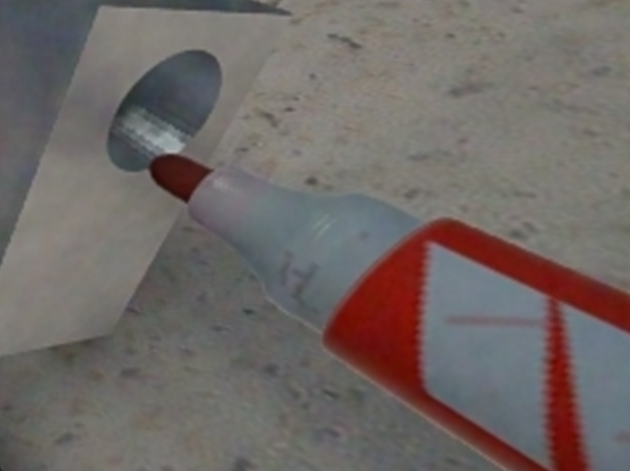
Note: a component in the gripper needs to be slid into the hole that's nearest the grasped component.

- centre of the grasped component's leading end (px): (152, 161)
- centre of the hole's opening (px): (164, 114)
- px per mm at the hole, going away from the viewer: 4.9
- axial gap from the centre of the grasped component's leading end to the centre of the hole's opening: 2 mm
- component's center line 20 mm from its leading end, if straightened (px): (301, 260)
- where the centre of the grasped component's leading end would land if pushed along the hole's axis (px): (144, 155)
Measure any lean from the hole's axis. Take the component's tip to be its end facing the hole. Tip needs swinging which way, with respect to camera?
Away from the camera.
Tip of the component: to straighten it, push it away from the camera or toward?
Away
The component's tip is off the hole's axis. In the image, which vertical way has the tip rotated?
Down
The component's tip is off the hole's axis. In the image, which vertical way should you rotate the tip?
Up
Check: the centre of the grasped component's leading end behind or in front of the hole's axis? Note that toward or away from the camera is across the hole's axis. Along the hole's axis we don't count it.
behind
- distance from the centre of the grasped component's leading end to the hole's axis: 6 mm
